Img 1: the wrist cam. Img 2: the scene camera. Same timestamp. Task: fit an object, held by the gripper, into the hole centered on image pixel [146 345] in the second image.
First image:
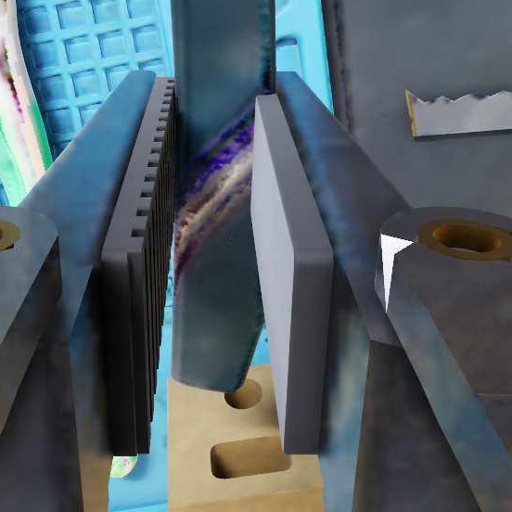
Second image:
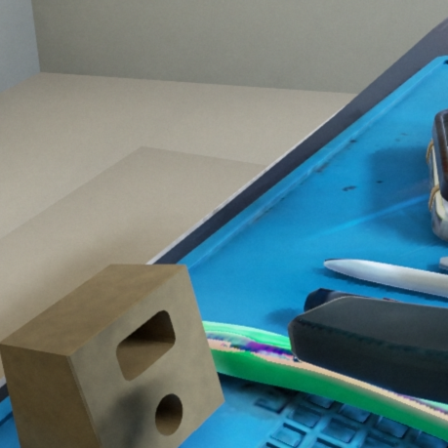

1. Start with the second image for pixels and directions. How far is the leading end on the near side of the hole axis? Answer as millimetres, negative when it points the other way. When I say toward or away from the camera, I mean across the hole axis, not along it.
-1
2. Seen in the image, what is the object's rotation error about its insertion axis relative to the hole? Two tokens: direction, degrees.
clockwise 5.4
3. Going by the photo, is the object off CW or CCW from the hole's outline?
It's off 5.4° CW.
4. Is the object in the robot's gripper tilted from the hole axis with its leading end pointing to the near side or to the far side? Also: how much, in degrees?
Far side, 6.3 degrees
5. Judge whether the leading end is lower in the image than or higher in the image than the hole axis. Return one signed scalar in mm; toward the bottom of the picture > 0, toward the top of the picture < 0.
-7
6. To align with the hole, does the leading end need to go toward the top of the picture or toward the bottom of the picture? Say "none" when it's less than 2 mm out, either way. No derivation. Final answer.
Down
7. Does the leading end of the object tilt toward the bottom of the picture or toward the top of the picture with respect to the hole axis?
Up
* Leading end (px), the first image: (215, 381)
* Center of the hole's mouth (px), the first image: (250, 456)
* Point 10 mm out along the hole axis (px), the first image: (246, 429)
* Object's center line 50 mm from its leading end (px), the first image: (214, 169)
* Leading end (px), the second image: (303, 329)
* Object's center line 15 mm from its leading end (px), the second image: (392, 344)
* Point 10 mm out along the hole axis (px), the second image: (185, 350)
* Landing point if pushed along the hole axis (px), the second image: (152, 315)
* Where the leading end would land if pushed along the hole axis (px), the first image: (234, 478)
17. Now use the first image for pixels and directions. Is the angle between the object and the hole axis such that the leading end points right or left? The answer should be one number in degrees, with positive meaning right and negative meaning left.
-7.7
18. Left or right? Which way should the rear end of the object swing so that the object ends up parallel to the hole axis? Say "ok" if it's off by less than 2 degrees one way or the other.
Left
